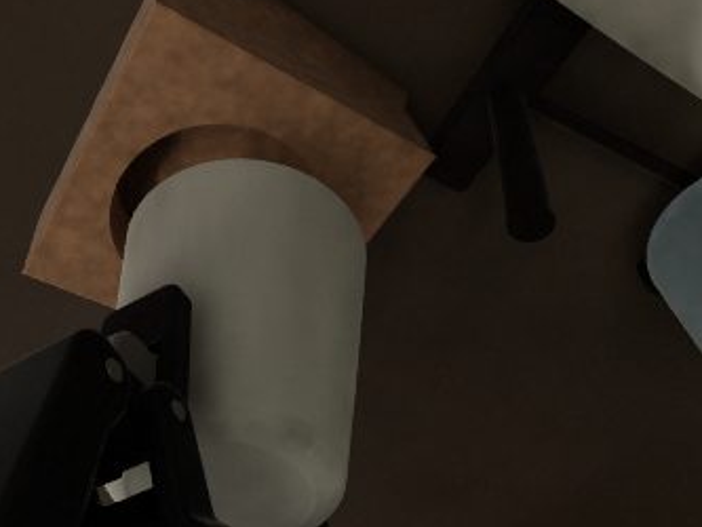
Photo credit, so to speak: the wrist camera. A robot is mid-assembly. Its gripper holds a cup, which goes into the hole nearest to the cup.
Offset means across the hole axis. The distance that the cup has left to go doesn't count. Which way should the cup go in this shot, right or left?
It should go left.
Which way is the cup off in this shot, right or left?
It's off to the right.
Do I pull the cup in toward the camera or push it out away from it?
Push it out away from the camera, 9.9 mm.
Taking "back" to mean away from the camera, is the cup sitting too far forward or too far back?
too far forward
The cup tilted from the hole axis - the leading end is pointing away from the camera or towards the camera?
towards
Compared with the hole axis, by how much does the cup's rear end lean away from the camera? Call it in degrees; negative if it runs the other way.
5
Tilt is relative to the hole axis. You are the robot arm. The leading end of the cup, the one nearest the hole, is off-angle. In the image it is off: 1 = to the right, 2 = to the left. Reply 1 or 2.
1
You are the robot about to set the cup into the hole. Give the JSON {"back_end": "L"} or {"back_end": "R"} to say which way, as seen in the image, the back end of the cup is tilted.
{"back_end": "L"}
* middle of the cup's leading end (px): (244, 260)
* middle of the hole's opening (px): (217, 223)
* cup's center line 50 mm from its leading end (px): (231, 383)
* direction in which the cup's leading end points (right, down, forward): [0.09, -0.65, 0.76]
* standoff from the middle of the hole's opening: 39.8 mm
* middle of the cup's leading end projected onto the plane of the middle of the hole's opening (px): (236, 198)
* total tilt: 10°
